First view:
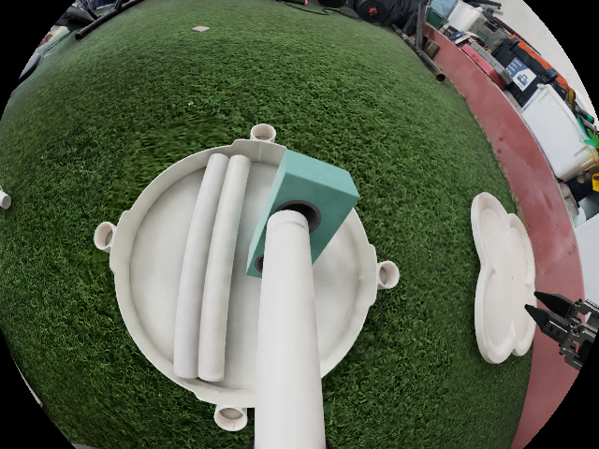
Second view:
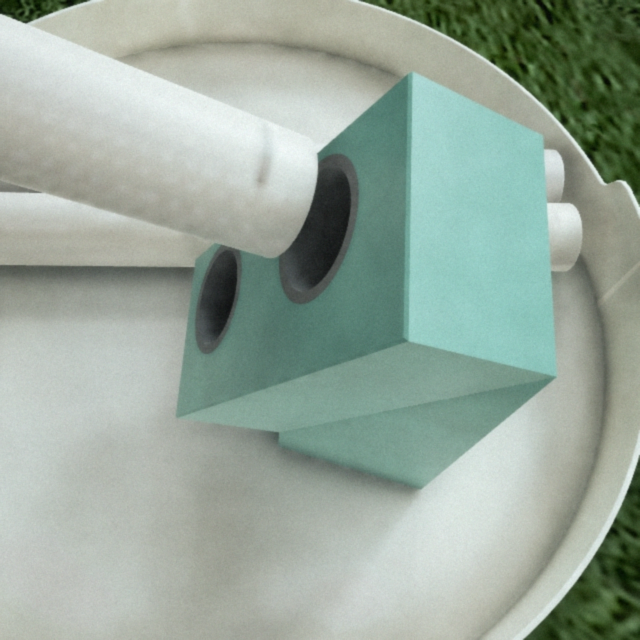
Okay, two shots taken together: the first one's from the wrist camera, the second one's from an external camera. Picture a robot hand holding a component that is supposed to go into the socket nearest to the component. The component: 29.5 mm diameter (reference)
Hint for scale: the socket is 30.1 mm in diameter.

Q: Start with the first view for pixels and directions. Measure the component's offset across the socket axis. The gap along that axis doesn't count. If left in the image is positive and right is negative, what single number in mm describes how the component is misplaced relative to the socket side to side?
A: +7.1 mm
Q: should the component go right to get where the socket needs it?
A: yes
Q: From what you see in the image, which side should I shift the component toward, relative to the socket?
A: The right
